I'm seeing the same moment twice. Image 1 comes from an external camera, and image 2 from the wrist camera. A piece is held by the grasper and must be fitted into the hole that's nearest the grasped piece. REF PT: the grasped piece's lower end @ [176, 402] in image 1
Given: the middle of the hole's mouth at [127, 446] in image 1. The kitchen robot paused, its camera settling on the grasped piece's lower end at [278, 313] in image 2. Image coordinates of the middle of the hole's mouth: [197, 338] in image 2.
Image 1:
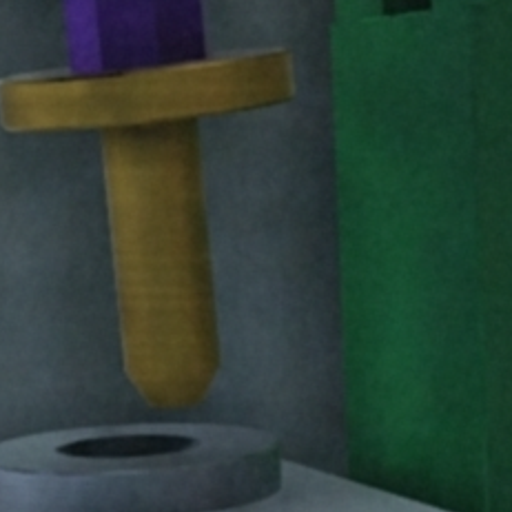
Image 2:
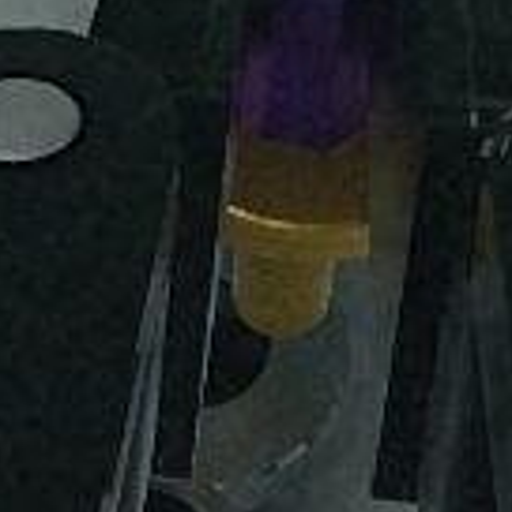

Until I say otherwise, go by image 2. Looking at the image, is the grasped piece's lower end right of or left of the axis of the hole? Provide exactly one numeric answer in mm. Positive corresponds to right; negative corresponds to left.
+6.6

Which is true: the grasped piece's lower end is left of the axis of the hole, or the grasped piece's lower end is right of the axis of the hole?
Right

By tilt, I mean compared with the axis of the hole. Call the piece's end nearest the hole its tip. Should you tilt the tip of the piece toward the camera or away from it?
toward

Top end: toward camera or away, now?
toward

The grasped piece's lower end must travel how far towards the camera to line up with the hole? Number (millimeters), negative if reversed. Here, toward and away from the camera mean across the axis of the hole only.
-0.2

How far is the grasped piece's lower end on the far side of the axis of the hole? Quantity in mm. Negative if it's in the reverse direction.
-0.2

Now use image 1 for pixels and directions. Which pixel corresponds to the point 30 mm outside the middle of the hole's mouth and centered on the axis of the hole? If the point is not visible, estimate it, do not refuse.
[108, 93]

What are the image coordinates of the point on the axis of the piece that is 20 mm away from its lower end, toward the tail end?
[152, 162]

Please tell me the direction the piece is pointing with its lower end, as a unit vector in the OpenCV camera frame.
[0.11, 0.98, 0.18]

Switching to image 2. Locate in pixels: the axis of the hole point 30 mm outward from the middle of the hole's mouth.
[213, 77]

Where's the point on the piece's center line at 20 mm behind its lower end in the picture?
[297, 156]

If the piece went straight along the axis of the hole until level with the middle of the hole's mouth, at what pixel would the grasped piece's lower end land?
[274, 346]

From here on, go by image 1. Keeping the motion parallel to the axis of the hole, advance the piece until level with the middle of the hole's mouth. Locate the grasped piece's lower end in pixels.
[179, 452]

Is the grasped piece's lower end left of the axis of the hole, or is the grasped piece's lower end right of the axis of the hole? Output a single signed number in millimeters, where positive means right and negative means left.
+4.3

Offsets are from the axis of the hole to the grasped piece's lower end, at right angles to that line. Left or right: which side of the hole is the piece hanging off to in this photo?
right
